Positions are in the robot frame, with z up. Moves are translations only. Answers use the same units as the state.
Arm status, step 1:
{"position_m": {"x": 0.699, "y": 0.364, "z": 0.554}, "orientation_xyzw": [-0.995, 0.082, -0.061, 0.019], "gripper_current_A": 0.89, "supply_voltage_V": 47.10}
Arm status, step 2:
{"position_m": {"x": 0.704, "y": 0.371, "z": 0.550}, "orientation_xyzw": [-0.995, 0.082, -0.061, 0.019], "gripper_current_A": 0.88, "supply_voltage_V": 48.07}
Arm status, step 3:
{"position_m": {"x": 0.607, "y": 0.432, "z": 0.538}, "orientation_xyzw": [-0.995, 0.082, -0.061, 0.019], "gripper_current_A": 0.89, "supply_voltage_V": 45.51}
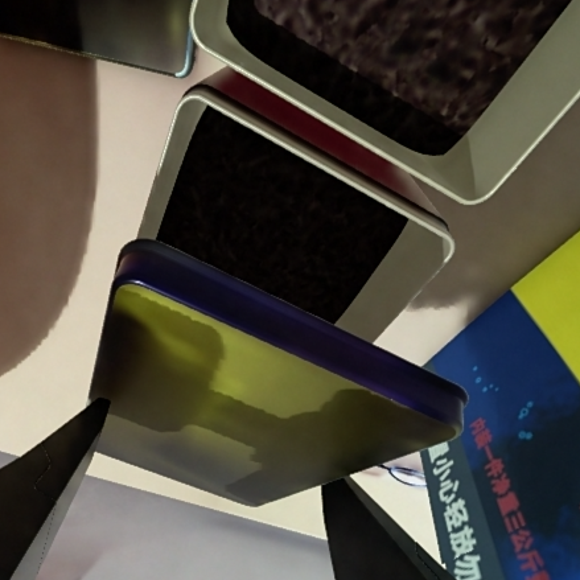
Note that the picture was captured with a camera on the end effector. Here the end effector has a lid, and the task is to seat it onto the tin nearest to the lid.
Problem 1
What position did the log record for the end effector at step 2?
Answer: {"x": 0.704, "y": 0.371, "z": 0.550}
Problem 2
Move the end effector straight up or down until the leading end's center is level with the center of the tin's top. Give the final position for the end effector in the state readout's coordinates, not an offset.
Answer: {"x": 0.607, "y": 0.432, "z": 0.514}
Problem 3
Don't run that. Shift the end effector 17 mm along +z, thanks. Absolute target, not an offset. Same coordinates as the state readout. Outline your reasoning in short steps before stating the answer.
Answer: Now at {"x": 0.607, "y": 0.432, "z": 0.538}
Move by {"x": 0.000, "y": 0.000, "z": 0.017}
x: 0.607 + 0.000 = 0.607
y: 0.432 + 0.000 = 0.432
z: 0.538 + 0.017 = 0.555
Answer: {"x": 0.607, "y": 0.432, "z": 0.555}
